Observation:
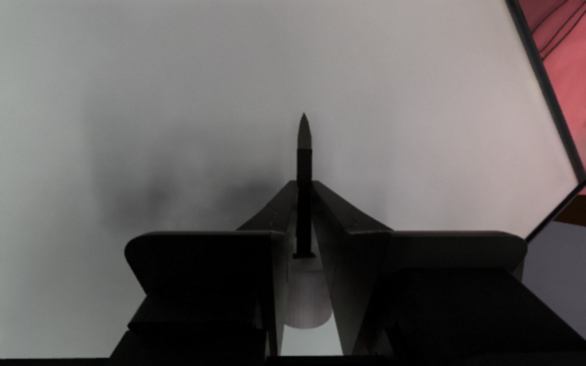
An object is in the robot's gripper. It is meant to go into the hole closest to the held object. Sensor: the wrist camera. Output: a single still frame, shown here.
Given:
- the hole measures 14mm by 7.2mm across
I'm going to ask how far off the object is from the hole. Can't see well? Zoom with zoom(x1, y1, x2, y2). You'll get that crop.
zoom(250, 190, 350, 290)
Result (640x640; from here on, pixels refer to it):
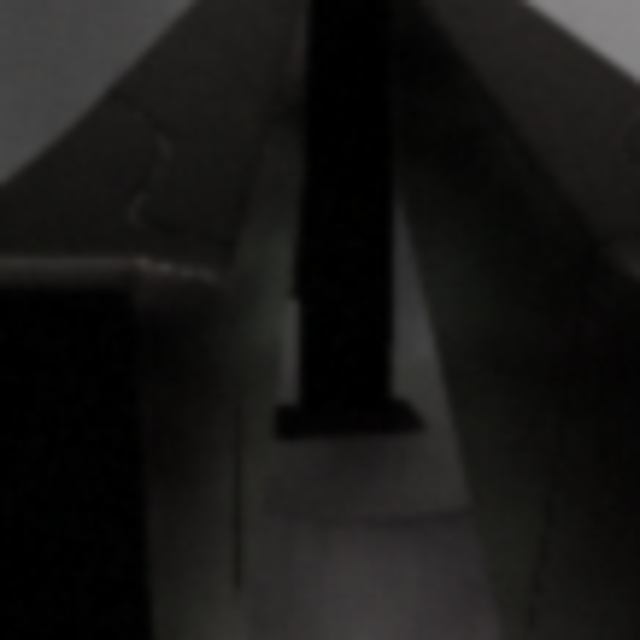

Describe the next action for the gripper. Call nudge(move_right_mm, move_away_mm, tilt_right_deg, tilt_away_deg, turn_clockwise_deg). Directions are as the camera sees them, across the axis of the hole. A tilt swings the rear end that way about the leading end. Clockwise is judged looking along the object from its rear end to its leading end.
nudge(-0.1, 0.1, 1, 0, -5)
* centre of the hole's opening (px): (343, 418)
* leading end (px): (344, 410)
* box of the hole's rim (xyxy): [258, 397, 430, 441]
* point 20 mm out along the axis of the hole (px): (351, 199)
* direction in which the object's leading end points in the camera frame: [-0.01, 1.00, 0.07]

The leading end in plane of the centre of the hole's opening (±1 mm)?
yes
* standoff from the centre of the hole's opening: 0.8 mm
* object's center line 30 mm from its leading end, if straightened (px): (356, 78)
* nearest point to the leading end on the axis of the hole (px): (343, 409)
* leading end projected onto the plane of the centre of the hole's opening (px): (344, 418)
